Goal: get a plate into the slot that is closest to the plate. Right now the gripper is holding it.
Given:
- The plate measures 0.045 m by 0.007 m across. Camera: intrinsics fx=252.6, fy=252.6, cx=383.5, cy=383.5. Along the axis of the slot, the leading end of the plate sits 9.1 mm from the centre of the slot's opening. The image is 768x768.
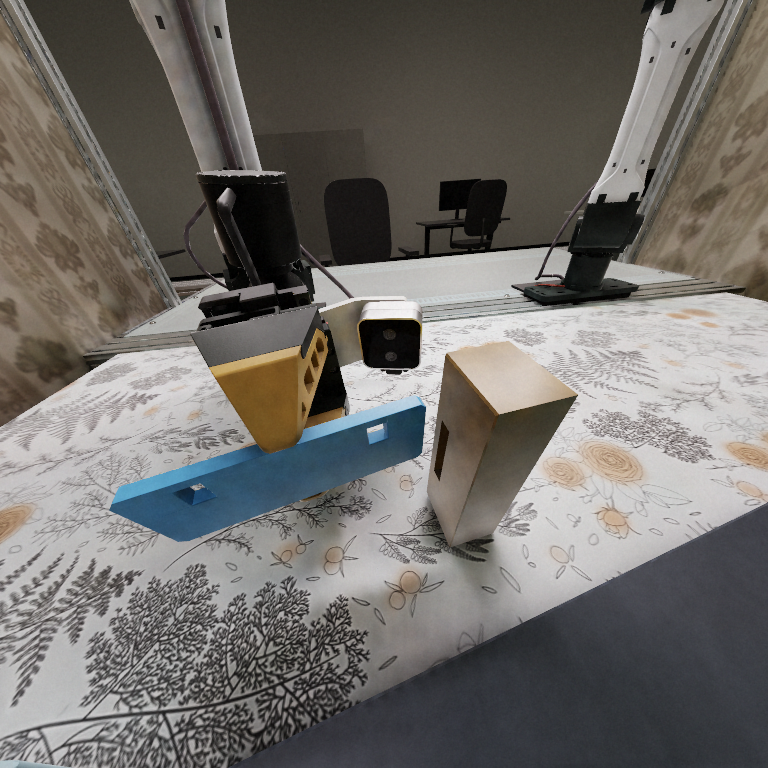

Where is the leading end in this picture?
(421, 427)
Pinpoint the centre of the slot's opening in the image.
(440, 453)
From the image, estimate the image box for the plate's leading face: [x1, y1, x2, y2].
[417, 394, 426, 454]
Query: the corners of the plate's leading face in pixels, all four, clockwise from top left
(420, 394), (426, 405), (422, 454), (417, 444)
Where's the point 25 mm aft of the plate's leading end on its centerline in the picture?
(375, 442)
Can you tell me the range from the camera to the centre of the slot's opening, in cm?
14.5 cm
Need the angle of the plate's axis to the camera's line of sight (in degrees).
73
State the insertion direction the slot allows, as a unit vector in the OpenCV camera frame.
[0.96, -0.20, 0.17]
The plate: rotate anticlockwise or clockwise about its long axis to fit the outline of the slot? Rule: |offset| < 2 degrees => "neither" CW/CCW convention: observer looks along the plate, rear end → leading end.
anticlockwise
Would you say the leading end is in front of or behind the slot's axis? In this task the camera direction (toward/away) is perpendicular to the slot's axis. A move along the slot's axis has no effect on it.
in front
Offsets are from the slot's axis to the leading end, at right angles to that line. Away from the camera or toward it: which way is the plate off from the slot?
toward
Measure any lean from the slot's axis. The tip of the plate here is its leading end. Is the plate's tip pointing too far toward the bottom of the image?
No
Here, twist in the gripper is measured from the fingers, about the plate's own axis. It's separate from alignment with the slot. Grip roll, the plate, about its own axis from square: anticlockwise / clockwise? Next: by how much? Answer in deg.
0 degrees
